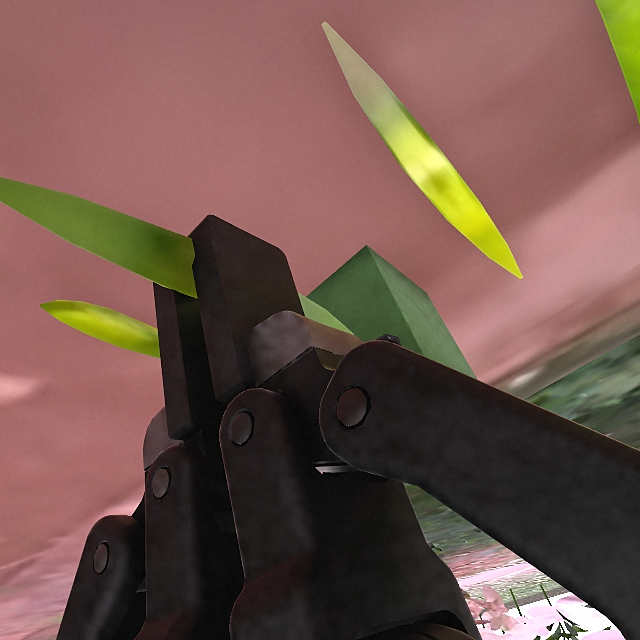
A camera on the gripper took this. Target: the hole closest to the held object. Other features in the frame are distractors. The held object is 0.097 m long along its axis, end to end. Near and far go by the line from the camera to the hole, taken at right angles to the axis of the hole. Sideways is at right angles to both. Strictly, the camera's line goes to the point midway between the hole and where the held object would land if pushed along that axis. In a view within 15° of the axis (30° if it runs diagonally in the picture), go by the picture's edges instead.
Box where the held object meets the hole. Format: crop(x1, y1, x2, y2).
crop(260, 260, 430, 430)
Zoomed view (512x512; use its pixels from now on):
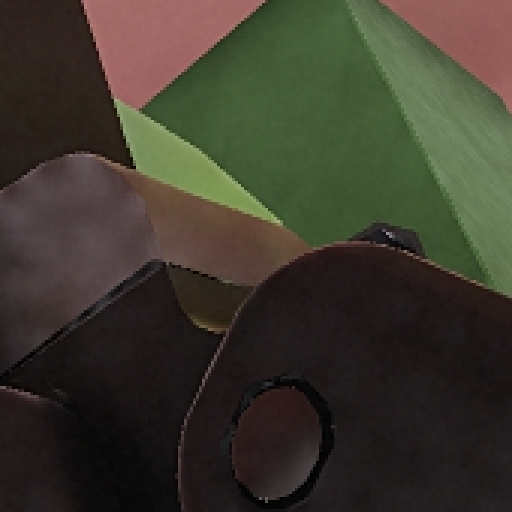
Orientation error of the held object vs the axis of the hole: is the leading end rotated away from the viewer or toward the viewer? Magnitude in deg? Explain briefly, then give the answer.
If it were straight, the held object would be seen about 43° from end-on
It's seen about 38° from end-on
Its back end leans 43 - 38 = 5° toward the viewer, so its leading end points away from the viewer
Final answer: Away, 5°
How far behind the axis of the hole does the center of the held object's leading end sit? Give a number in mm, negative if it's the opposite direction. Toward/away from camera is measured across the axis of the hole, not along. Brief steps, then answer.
Leading end at [280, 227], hole at [374, 281]
Gap along the axis ≈ 18.5 mm
Pushed straight in, it lands at [385, 286]
Its miss has a component of 13.0 px toward the viewer
Scale that way ≈ 7.58 px/mm
Offset = 13.0 / 7.58 = 1.7 mm
Final answer: -1.7
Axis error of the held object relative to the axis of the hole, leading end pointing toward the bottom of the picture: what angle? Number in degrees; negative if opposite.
-4
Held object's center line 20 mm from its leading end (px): [146, 173]
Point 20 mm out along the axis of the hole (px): [258, 217]
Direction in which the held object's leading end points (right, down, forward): [0.62, 0.26, 0.74]
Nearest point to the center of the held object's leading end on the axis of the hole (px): [268, 222]
